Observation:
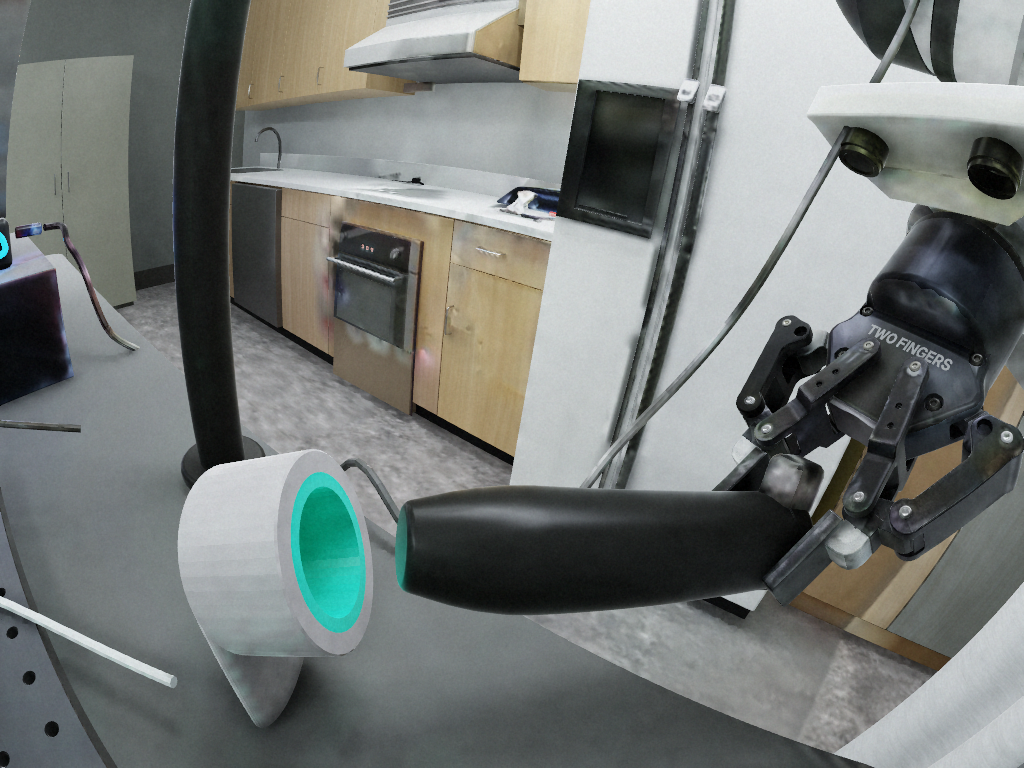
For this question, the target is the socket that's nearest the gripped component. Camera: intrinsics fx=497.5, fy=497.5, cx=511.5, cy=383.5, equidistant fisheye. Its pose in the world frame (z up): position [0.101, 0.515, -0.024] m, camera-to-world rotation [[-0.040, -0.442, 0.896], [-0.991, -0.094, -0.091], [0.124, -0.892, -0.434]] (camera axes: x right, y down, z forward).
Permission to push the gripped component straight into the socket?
Not yet. Swing the gripped component's rear end 11 degrees toward the top of the picture and 27 degrees toward the viewer, pivoting on its leading end. Then slide it straight in.

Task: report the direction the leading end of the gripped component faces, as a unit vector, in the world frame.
[-0.20, 0.97, 0.15]

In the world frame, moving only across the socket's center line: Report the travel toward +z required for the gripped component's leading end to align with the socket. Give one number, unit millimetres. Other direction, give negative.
0

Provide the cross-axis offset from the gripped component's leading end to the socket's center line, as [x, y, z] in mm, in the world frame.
[0.4, 0.0, 0.0]
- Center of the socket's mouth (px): [333, 552]
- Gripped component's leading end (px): [400, 545]
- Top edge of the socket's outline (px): [325, 486]
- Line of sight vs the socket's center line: 64 degrees
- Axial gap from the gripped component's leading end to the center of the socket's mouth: 21 mm
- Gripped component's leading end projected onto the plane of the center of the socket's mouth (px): [332, 553]
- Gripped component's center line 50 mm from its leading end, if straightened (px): [585, 516]
